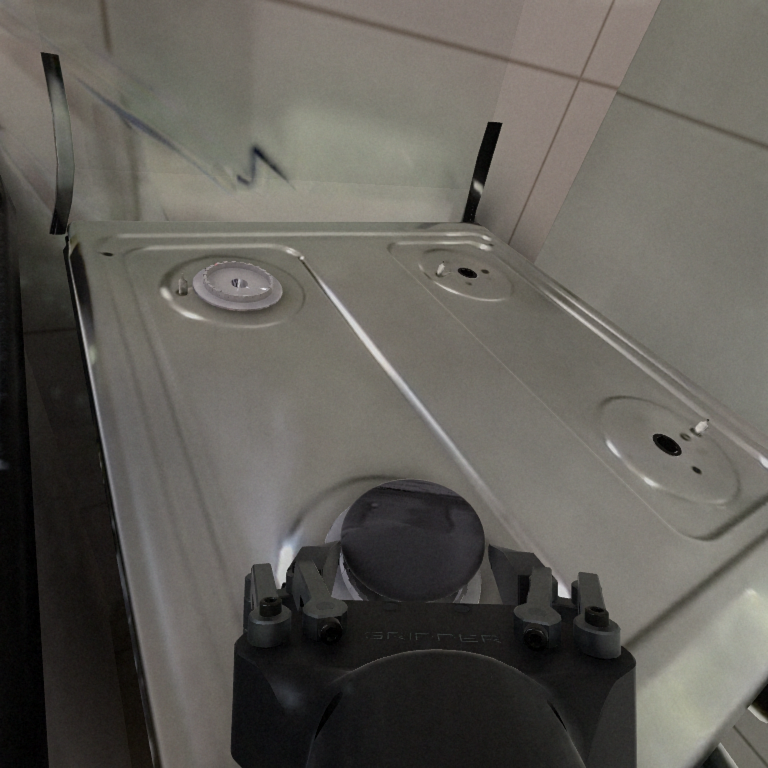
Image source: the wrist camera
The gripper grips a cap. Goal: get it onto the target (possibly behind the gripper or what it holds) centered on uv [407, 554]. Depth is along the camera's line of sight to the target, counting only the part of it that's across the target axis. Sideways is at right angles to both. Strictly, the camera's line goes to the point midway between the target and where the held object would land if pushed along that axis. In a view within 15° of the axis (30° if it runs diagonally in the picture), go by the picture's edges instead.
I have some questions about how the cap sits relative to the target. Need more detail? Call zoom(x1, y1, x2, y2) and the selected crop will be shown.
zoom(260, 410, 500, 650)
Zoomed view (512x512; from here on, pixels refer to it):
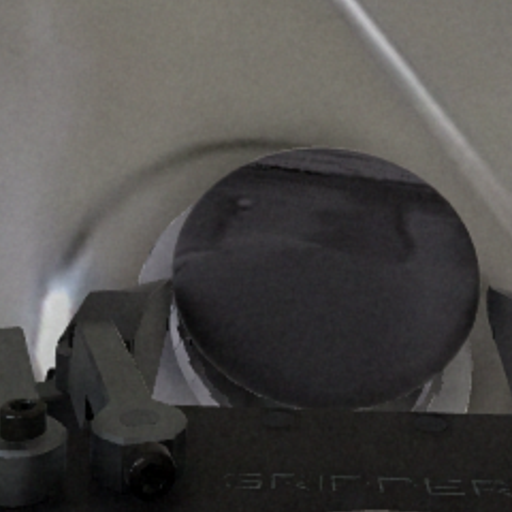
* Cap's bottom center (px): (325, 269)
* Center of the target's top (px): (315, 308)
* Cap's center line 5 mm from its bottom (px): (325, 254)
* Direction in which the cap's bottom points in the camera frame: [0.01, 0.85, 0.52]
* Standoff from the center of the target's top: 11 mm
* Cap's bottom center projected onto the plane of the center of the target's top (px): (312, 293)
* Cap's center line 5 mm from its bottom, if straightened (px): (331, 257)

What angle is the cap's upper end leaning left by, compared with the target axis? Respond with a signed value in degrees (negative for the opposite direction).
16

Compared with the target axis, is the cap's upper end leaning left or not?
Yes

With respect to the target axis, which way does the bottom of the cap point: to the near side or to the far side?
Near side

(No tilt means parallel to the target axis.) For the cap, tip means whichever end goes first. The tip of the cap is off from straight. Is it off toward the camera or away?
toward

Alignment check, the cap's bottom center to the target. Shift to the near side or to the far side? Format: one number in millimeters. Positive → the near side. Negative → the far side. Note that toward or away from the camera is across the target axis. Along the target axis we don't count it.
3

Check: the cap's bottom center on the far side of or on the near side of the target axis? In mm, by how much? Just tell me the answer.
3 mm to the far side

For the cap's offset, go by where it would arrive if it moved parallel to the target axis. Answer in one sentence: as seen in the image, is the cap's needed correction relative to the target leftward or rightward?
Its needed correction is rightward.

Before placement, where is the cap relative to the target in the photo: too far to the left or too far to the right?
It's too far to the left.
